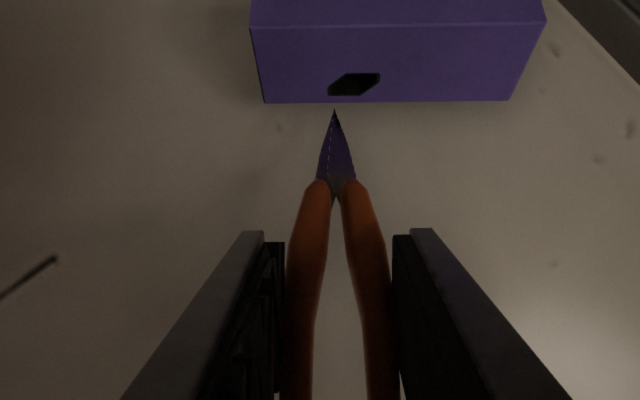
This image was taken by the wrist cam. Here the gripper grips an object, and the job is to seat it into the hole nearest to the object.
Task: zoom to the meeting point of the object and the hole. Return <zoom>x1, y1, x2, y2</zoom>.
<zoom>250, 0, 470, 220</zoom>
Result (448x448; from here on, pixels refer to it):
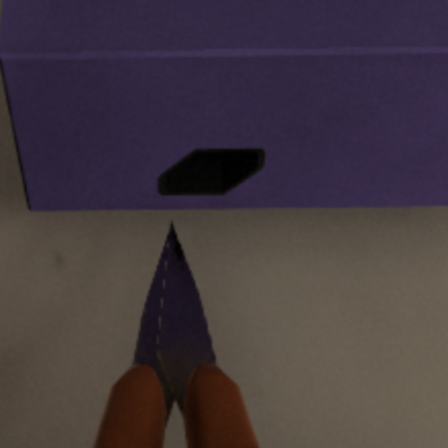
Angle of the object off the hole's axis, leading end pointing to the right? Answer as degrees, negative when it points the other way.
-1
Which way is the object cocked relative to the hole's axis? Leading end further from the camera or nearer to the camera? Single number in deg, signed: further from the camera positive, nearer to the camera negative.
+14
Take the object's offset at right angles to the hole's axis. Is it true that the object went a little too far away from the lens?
Yes
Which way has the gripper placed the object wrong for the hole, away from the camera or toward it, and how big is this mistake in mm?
Away from the camera, 5 mm.
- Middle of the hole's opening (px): (210, 172)
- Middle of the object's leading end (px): (170, 225)
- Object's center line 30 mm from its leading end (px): (175, 411)
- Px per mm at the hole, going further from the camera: 5.7
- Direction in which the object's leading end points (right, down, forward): [0.00, -0.75, 0.66]
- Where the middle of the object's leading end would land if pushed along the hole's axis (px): (170, 202)
